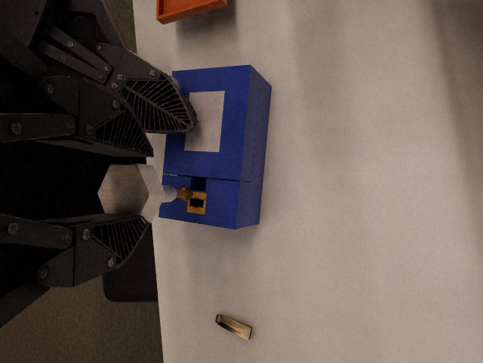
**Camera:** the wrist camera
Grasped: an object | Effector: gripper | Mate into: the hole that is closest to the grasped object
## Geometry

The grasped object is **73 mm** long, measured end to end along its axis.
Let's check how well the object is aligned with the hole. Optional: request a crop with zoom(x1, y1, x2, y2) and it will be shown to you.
zoom(150, 160, 250, 260)
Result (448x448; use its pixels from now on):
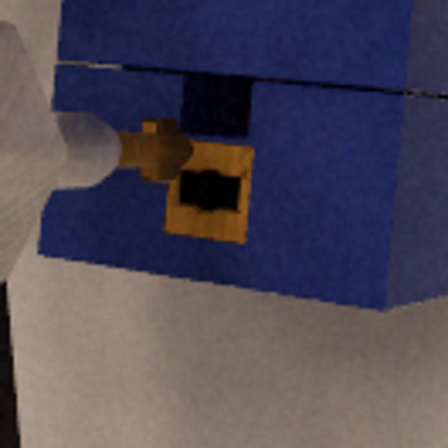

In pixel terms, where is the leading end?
(187, 149)

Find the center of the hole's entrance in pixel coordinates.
(207, 190)

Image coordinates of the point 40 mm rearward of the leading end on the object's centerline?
(37, 150)

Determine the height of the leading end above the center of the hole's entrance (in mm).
9.3 mm

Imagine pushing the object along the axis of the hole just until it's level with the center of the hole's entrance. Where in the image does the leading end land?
(215, 150)

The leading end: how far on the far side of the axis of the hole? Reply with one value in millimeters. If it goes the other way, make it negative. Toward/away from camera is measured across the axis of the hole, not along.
-1.6

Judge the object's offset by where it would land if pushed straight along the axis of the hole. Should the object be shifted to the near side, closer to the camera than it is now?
No

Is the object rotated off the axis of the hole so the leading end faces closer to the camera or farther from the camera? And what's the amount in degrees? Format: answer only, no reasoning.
closer, 0.8°

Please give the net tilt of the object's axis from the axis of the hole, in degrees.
1.0°
